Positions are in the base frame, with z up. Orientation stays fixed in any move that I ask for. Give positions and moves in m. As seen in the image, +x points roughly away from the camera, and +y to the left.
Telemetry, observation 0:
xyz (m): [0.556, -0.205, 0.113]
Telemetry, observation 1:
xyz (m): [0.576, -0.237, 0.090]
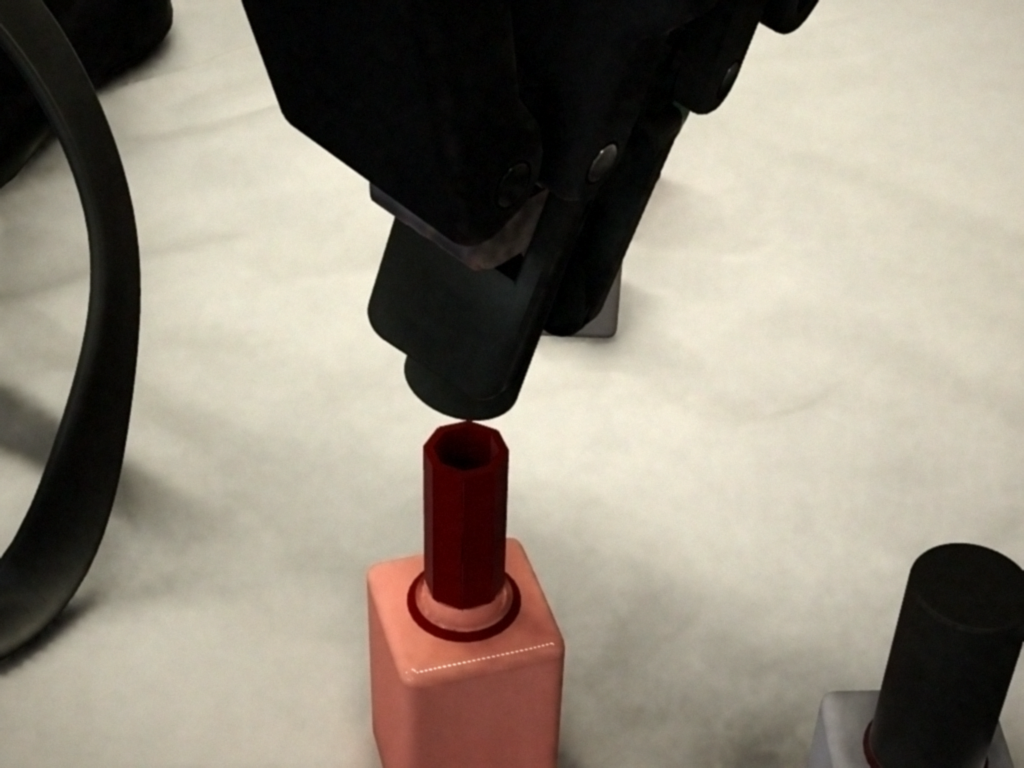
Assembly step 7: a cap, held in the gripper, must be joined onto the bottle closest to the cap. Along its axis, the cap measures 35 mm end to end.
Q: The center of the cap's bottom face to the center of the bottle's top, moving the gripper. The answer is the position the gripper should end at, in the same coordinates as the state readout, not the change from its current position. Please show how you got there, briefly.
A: Now at [0.576, -0.237, 0.090]
Move by [0.001, -0.001, -0.014]
x: 0.576 + 0.001 = 0.577
y: -0.237 - 0.001 = -0.238
z: 0.090 - 0.014 = 0.076
=> [0.577, -0.238, 0.076]
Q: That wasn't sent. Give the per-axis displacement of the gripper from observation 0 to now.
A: [0.020, -0.032, -0.023]
